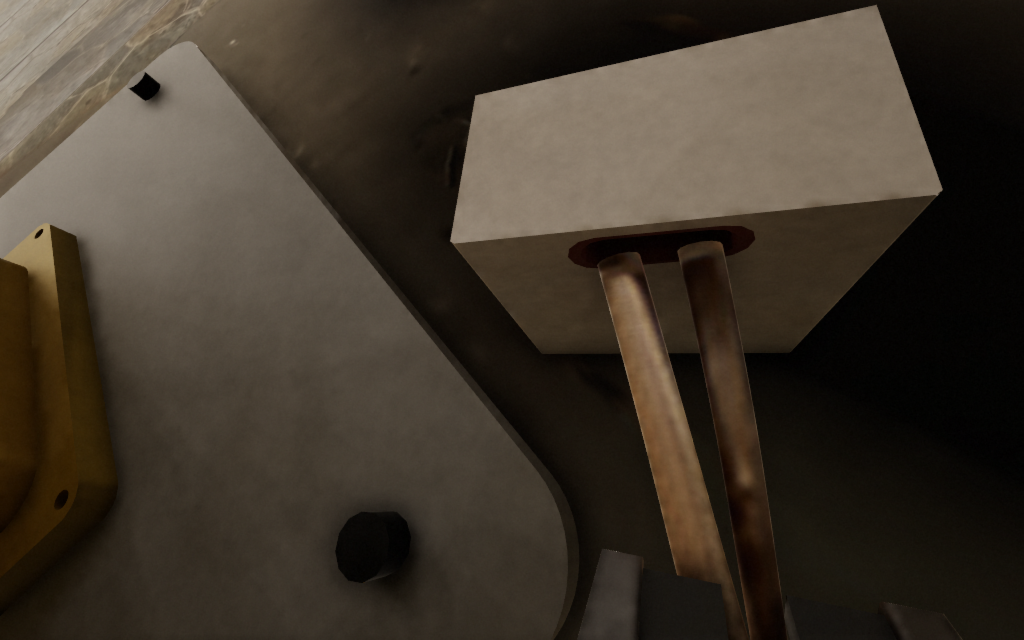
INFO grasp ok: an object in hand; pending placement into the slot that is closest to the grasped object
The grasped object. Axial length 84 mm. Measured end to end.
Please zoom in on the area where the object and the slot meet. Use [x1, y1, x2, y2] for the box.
[240, 20, 860, 640]
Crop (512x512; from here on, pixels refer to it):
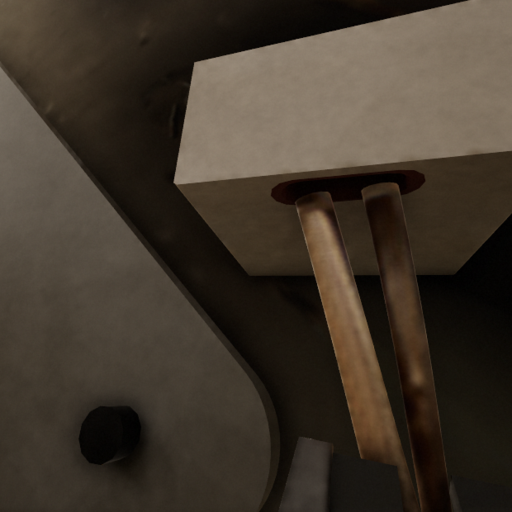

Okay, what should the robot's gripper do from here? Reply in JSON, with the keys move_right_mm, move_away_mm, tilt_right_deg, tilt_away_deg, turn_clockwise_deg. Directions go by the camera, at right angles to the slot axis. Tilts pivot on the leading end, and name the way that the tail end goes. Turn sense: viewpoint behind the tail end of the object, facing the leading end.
{"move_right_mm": -0.3, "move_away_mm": 0.2, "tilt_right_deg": -8, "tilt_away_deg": 6, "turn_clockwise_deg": 0}

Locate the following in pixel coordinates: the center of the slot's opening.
(342, 189)

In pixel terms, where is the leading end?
(343, 191)

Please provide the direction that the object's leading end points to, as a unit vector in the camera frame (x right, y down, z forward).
[-0.01, -0.87, 0.50]

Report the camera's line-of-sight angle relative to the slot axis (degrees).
58.8

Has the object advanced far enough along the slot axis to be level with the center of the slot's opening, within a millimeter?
Yes

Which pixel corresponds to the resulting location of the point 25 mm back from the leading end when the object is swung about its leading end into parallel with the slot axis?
(348, 299)

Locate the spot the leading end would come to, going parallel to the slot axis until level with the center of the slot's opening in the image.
(343, 188)
